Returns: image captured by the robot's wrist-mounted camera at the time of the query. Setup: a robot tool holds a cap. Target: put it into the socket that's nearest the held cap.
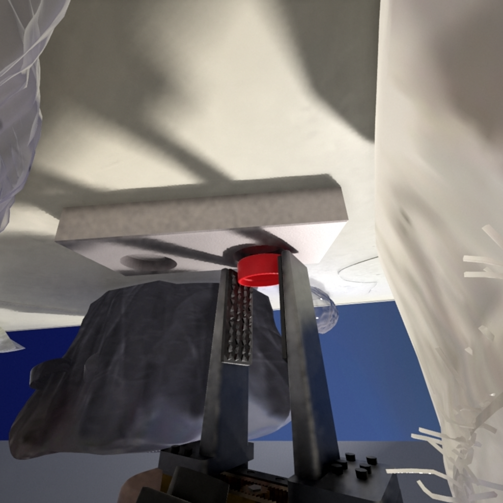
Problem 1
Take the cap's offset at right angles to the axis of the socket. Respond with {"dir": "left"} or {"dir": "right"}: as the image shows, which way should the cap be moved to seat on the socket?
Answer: {"dir": "left"}
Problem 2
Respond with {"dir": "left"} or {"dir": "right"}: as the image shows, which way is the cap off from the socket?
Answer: {"dir": "right"}
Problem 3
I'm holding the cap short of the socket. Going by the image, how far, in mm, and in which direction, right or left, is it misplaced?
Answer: 1.6 mm, right
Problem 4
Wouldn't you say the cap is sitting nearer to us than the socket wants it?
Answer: No
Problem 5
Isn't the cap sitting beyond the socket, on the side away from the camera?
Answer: Yes
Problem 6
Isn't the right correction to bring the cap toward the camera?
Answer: Yes
